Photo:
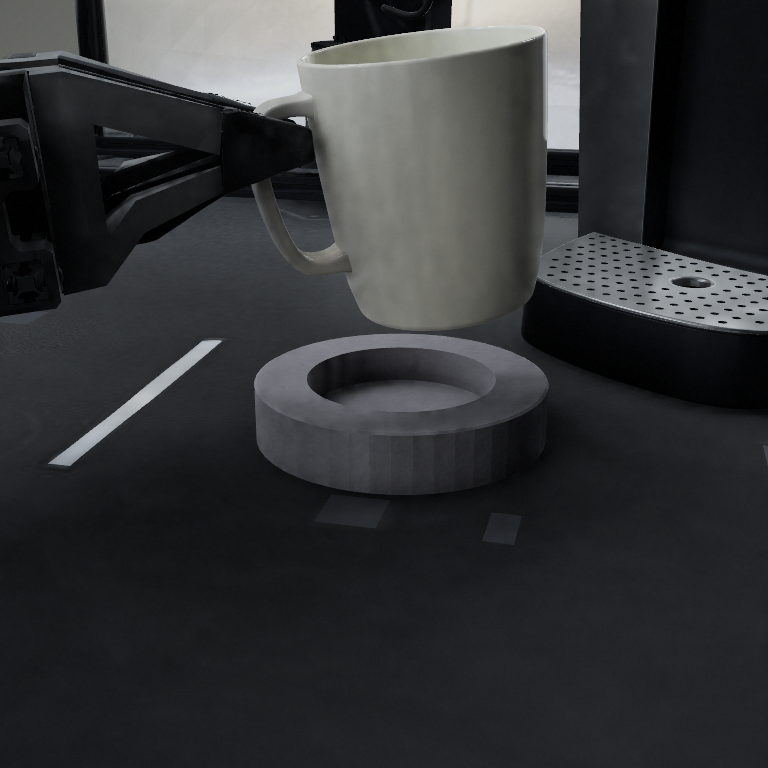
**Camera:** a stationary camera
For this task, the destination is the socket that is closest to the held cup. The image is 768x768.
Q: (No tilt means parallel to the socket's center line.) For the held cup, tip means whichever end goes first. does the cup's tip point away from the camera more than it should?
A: yes
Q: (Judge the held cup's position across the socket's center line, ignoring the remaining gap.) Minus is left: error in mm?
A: 15.9 mm
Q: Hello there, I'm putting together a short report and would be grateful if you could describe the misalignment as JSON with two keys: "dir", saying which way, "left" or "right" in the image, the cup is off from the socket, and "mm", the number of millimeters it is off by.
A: {"dir": "right", "mm": 15.9}
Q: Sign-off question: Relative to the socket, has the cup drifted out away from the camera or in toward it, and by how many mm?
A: In toward the camera, 14.0 mm
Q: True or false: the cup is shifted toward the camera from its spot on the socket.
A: True
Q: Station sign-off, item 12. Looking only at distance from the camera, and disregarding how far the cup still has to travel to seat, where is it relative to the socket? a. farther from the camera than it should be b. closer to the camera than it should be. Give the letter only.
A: b
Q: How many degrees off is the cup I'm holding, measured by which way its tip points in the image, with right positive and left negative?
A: 7°
